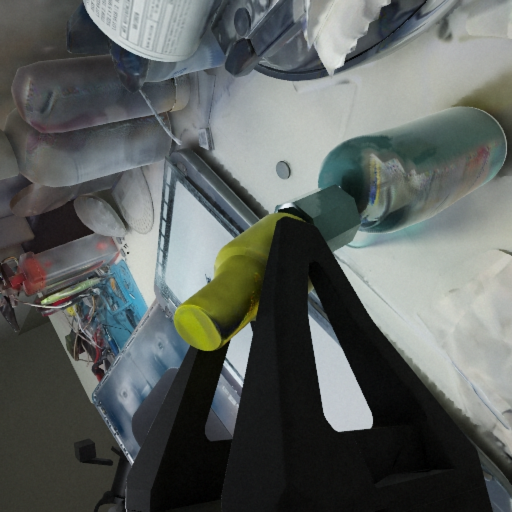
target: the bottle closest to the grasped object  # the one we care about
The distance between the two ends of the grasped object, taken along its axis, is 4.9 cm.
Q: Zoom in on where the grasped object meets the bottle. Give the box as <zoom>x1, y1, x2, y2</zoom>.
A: <zoom>120, 130, 400, 410</zoom>
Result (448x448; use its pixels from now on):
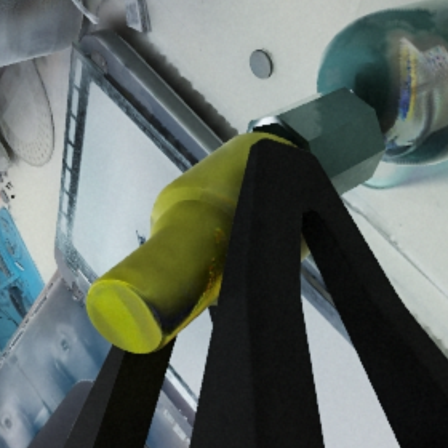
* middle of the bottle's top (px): (278, 166)
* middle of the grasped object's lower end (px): (273, 192)
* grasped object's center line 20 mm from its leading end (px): (221, 236)
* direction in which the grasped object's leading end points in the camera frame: [0.56, -0.44, 0.70]
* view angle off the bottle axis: 50 degrees
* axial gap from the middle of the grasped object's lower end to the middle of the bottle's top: 3 mm
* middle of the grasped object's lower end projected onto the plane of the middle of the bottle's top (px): (284, 186)
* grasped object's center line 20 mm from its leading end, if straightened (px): (203, 228)

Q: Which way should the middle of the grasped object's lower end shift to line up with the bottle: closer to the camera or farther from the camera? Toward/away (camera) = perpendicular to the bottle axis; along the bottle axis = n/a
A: closer

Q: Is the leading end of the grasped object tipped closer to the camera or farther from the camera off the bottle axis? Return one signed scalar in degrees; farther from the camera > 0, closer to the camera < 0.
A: 11

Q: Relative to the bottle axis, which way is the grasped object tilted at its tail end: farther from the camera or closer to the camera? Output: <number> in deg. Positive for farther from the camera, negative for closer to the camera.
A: -11

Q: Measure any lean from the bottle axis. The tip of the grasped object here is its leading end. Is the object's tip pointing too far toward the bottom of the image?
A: No

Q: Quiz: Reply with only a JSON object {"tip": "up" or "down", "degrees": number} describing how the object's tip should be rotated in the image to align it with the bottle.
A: {"tip": "down", "degrees": 8}

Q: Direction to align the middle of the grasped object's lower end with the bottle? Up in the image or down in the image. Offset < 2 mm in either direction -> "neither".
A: up

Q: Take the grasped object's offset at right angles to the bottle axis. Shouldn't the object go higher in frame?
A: Yes
